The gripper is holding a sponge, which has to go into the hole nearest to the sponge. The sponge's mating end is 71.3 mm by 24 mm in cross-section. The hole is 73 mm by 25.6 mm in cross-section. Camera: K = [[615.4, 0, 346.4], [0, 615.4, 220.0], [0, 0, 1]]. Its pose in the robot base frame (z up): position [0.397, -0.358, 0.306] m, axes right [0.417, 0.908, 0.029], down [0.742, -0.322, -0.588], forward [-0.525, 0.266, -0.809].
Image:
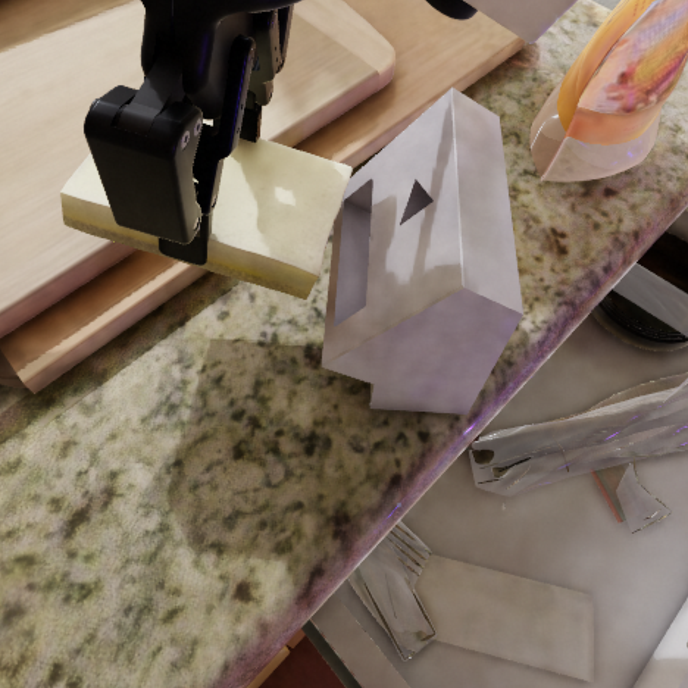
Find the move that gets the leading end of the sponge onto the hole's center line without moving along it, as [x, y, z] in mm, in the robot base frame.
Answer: [5.6, -1.8, 1.7]
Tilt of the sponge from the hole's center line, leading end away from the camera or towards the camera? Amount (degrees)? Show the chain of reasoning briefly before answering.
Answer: If it were straight, the sponge would be seen about 65° from end-on
It's seen about 90° from end-on
Its back end leans 90 - 65 = 25° away from the camera, so its leading end points towards the camera
Answer: 25° towards
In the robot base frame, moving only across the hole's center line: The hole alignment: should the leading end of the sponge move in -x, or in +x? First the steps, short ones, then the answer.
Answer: Move down in the image ≈ 3.2 mm, along [0.52, -0.67, -0.52]
Move away from the camera ≈ -5.2 mm, along [-0.75, -0.08, -0.65]
x: 3.2 × 0.52 + -5.2 × -0.75 = 5.6 mm
Answer: +x
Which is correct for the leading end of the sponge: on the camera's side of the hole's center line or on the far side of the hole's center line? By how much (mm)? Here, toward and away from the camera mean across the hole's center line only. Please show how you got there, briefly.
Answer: Leading end at x=333, y=231, hole at x=354, y=247
Gap along the axis ≈ 11.0 mm
Pushed straight in, it lands at x=352, y=239
Its miss has a component of 4.9 px away from the camera
Scale that way ≈ 0.95 px/mm
Offset = 4.9 / 0.95 = 5.2 mm
Answer: 5.2 mm to the far side
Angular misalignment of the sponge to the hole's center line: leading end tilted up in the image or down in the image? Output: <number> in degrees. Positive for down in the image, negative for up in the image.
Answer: -6
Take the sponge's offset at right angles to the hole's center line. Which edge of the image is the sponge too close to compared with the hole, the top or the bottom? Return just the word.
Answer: top
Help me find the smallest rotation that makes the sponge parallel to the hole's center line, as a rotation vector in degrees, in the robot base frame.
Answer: [-18, 16, 8]
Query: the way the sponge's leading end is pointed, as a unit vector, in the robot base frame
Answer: [0.61, 0.77, -0.17]
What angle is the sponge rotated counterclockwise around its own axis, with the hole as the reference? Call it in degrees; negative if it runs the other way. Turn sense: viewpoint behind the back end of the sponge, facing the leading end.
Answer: 3
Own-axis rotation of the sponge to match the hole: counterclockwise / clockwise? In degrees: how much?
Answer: 3° clockwise
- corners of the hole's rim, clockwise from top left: x=343, y=200, x=373, y=175, x=367, y=306, x=333, y=327
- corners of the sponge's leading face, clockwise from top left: x=354, y=165, x=320, y=273, x=310, y=303, x=344, y=196
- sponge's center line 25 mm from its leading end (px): x=282, y=214
